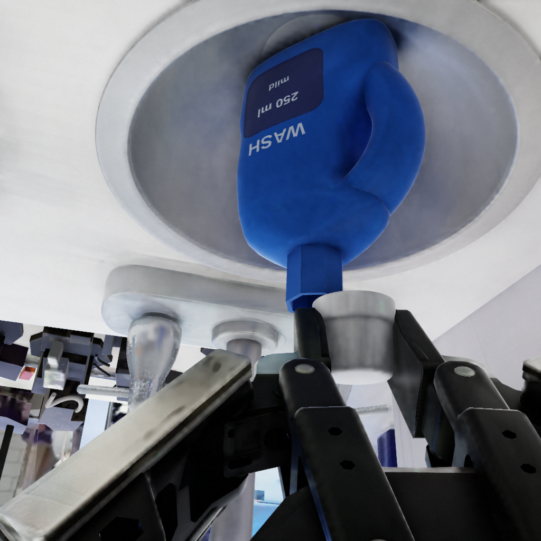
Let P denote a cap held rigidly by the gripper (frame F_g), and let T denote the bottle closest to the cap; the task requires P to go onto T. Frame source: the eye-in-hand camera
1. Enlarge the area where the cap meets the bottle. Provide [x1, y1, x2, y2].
[220, 200, 450, 430]
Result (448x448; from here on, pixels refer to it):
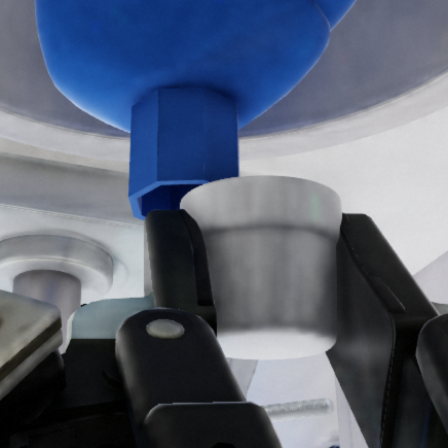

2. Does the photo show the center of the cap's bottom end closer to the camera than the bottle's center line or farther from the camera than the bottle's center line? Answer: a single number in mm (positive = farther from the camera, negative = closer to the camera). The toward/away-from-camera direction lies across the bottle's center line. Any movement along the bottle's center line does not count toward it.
-12.6

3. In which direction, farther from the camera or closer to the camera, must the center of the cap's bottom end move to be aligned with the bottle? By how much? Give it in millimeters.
Farther, 12.6 mm

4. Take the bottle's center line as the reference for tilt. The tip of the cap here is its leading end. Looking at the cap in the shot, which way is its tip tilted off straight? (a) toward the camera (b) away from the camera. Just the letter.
a

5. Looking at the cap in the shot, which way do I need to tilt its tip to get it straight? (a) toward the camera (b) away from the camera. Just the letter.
b

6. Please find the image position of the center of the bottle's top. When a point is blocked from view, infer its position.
[185, 206]

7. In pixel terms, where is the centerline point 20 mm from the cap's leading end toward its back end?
[264, 327]

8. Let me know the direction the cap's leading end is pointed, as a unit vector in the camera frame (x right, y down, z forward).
[0.03, -0.92, 0.39]

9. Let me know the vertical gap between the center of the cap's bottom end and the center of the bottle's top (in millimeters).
5.9 mm

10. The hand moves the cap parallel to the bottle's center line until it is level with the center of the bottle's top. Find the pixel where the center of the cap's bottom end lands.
[258, 170]

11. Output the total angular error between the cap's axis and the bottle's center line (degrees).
7°
